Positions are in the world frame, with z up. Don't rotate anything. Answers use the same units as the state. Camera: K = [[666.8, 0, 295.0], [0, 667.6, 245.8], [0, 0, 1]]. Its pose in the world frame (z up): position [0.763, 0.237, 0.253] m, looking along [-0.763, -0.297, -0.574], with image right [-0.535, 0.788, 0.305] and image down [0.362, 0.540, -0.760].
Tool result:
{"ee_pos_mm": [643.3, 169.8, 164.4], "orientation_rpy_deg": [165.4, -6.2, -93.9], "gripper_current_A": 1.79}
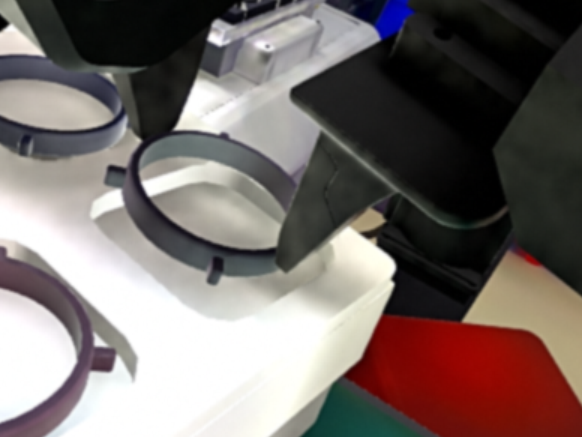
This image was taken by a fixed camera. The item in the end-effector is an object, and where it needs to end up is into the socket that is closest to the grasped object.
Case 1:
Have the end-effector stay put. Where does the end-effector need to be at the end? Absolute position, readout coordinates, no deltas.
[643.3, 169.8, 164.4]
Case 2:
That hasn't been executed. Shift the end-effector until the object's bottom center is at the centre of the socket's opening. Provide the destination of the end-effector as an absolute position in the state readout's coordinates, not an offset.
[642.7, 172.4, 159.0]
